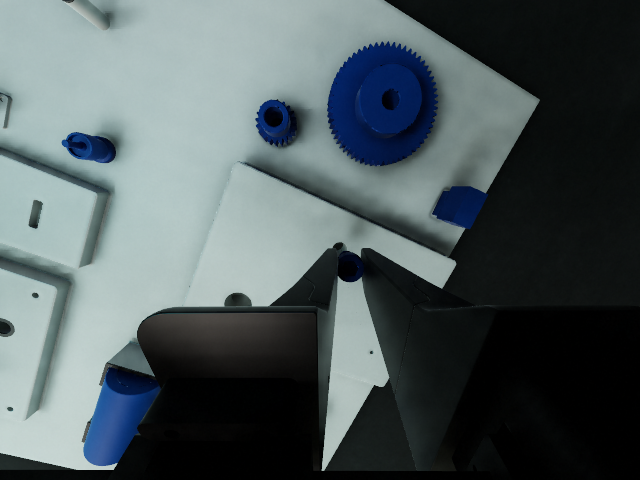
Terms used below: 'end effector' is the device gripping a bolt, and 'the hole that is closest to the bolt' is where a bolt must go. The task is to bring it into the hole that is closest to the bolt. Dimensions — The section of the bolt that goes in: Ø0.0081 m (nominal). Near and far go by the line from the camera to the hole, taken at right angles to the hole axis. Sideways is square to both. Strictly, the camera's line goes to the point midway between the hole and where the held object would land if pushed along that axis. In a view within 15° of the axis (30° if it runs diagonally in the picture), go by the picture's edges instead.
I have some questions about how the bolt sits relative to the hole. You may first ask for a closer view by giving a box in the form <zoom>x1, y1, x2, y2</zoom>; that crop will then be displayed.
<zoom>290, 210, 390, 310</zoom>
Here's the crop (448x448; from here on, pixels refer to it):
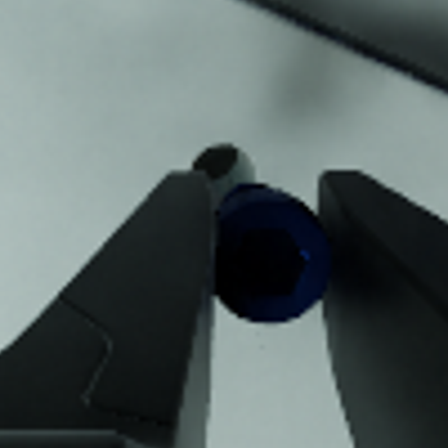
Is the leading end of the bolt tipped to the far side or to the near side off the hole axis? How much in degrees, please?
Far side, 10°
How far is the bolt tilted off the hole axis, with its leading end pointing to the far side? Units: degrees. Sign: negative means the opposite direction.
10
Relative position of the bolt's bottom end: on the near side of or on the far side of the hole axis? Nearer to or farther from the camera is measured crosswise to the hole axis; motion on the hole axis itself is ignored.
Far side
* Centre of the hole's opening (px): (222,176)
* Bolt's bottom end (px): (251,213)
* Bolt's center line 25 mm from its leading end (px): (266,255)
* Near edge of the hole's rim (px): (206,149)
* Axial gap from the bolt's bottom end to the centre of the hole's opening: 12.7 mm
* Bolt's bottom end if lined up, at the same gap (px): (238,203)
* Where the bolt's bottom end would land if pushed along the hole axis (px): (234,185)
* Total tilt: 10°
